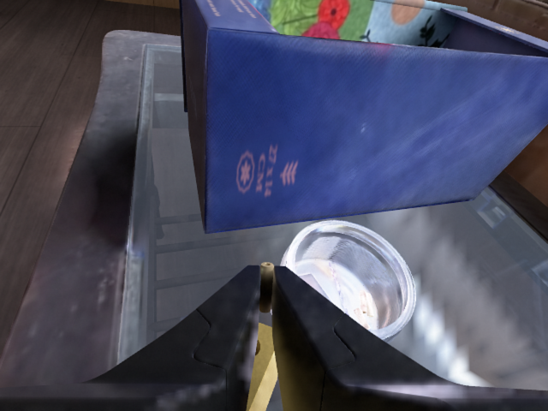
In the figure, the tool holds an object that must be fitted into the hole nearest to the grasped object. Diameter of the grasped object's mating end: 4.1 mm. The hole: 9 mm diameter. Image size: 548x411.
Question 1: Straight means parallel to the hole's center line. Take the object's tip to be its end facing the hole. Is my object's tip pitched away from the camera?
No.
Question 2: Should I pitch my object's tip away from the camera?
Yes.
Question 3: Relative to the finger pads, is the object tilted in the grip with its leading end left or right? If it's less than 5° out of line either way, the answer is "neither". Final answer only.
neither
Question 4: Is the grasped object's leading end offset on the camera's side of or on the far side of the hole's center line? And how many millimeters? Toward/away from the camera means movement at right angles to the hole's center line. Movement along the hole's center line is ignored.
far side, 0.4 mm
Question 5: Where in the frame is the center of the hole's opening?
(247, 346)
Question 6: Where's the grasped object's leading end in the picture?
(264, 309)
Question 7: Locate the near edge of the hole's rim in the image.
(246, 358)
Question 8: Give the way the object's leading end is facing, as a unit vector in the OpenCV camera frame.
[-0.05, 0.98, 0.18]
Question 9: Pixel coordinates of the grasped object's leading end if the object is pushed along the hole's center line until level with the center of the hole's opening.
(262, 346)
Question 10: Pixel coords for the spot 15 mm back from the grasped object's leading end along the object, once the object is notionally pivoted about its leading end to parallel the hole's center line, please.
(267, 273)
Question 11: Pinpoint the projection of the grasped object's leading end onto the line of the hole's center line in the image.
(249, 310)
